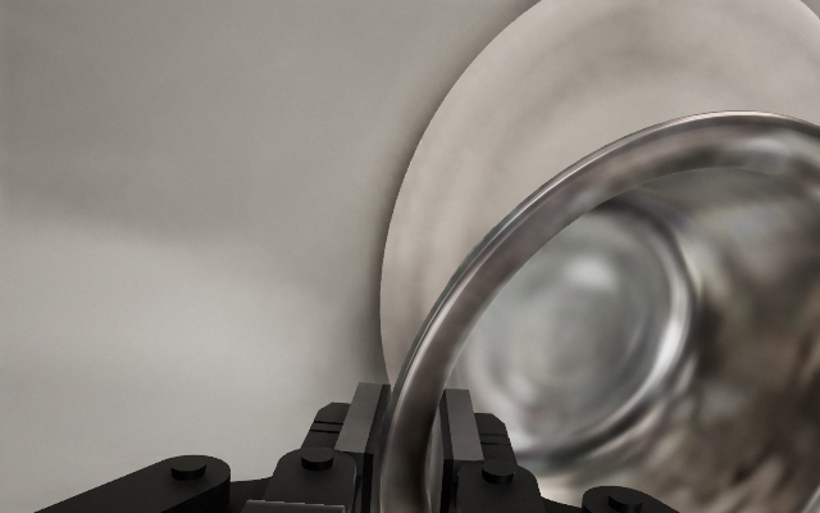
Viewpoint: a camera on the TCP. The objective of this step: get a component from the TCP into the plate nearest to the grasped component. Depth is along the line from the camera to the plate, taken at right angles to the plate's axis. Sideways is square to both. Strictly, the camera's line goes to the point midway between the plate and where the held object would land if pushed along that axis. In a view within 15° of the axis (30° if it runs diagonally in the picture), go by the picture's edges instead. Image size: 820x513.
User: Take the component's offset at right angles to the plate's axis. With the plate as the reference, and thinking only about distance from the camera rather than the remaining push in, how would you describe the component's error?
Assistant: Closer to the camera than the target
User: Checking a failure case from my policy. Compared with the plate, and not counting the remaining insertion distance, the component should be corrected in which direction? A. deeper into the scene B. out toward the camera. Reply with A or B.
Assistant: A
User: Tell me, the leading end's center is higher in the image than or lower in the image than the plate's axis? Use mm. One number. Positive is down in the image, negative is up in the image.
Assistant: 28.0
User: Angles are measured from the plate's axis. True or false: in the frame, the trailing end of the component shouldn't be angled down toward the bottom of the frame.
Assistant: True
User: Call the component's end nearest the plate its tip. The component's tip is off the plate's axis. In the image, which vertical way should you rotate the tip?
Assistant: Down
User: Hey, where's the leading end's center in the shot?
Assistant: x=565, y=334
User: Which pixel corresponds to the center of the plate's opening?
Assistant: x=668, y=273
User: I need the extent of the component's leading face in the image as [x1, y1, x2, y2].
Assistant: [432, 197, 684, 458]
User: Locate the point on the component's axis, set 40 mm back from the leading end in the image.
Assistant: x=658, y=412
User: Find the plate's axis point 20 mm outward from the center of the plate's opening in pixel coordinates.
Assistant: x=717, y=292
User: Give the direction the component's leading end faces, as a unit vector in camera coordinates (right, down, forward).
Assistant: [-0.33, -0.34, 0.88]
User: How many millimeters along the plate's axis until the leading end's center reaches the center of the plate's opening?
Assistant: 10.7 mm
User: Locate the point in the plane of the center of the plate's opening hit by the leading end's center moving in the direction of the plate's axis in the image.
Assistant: x=545, y=322
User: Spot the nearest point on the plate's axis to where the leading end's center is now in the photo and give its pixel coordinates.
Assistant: x=693, y=283
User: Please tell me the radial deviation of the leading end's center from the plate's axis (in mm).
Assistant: 43.4 mm
